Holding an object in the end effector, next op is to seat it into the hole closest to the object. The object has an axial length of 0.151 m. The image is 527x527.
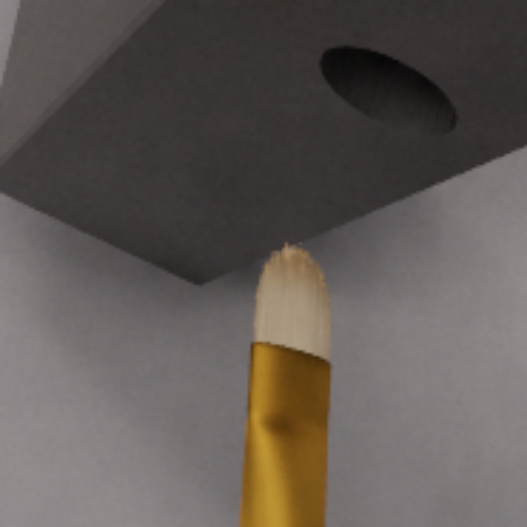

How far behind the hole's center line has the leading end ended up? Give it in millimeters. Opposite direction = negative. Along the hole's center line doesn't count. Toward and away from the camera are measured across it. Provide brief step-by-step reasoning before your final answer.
Leading end at (298, 244), hole at (389, 93)
Gap along the axis ≈ 11.2 mm
Pushed straight in, it lands at (338, 93)
Its miss has a component of 15.4 px away from the viewer
Scale that way ≈ 7.05 px/mm
Offset = 15.4 / 7.05 = 2.2 mm
Answer: +2.2
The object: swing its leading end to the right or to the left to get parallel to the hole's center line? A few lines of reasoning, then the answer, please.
Leading end at (298, 244)
10 mm back along its center line: (291, 377)
If it were straight, that would be at (264, 376)
The difference has a component of 26.7 px to the right
At about 13.03 px/mm, that's 26.7 / 13.03 = 2.0 mm
Its back end leans asin(2.0 / 10) = 12° that way, so its leading end points to the left
Answer: Right
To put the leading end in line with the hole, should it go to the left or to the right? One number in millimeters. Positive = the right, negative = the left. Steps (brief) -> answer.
Leading end at (298, 244), hole at (389, 93)
Gap along the axis ≈ 11.2 mm
Pushed straight in, it lands at (338, 93)
Its miss has a component of 49.5 px to the left
Scale that way ≈ 13.51 px/mm
Offset = 49.5 / 13.51 = 3.7 mm
Answer: +3.7
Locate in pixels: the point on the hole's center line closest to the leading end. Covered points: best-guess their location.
(348, 248)
